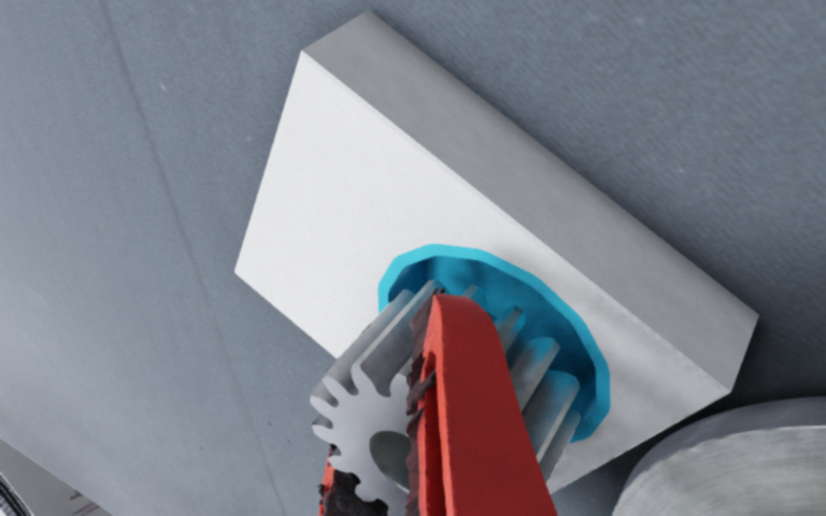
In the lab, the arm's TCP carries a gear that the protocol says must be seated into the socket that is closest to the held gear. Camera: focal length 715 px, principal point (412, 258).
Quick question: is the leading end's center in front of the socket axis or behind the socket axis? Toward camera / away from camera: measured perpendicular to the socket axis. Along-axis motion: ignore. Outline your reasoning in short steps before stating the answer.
Leading end at (476, 370), socket at (484, 352)
Gap along the axis ≈ 3.2 mm
Pushed straight in, it lands at (484, 359)
Its miss has a component of 6.0 px away from the viewer
Scale that way ≈ 3.1 px/mm
Offset = 6.0 / 3.1 = 1.9 mm
So: behind
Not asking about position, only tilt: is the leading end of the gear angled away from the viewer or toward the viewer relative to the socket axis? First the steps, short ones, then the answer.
If it were straight, the gear would be seen about 54° from end-on
It's seen about 51° from end-on
Its tail end leans 54 - 51 = 3° toward the viewer, so its leading end points away from the viewer
So: away
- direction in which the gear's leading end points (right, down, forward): [0.51, -0.53, 0.68]
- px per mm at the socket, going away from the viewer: 3.1
